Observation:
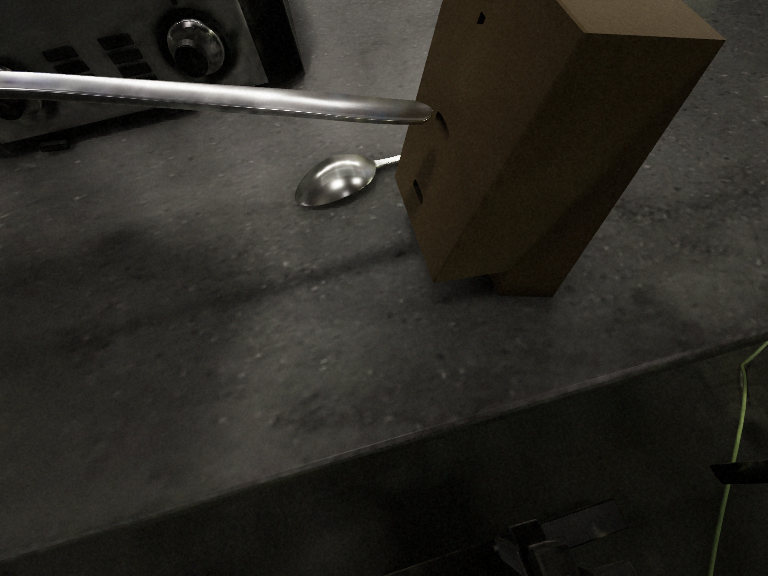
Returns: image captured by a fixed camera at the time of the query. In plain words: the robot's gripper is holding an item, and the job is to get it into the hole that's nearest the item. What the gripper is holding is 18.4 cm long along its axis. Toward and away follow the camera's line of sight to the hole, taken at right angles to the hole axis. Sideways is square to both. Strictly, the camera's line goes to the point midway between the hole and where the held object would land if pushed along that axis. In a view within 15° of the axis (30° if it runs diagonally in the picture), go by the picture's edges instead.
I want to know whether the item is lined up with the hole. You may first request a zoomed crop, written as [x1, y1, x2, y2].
[330, 0, 510, 180]
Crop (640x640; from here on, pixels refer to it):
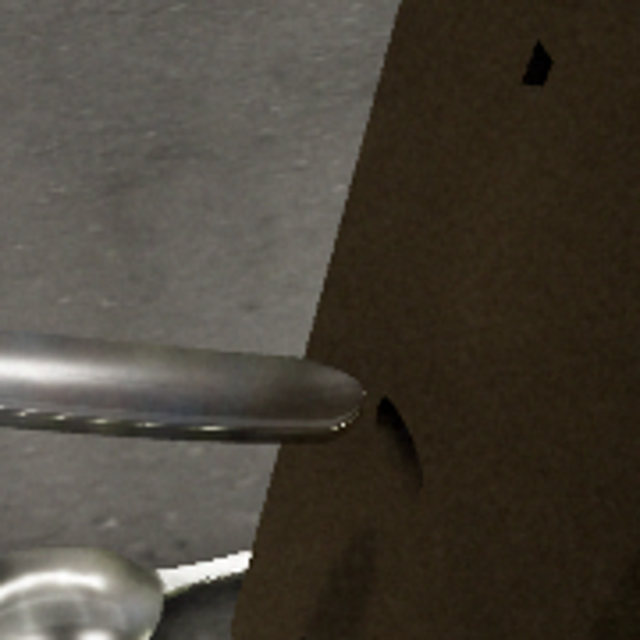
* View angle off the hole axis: 63°
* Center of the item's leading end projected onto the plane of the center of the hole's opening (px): (433, 394)
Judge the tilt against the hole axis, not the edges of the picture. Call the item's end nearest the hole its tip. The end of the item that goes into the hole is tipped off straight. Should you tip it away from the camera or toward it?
toward
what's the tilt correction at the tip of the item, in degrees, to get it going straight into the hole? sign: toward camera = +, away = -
+7°
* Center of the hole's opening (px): (399, 446)
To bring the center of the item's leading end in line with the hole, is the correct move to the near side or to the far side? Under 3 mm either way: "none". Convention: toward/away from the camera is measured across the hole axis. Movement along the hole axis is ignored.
Far side
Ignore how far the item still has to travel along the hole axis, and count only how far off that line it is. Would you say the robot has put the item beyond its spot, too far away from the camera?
No
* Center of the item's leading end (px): (357, 395)
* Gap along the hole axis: 8.0 mm
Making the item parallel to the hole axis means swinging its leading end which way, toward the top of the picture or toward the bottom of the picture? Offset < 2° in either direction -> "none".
Up
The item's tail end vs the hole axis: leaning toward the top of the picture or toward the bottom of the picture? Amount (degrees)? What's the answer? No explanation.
Up, 3°
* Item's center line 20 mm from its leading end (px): (167, 387)
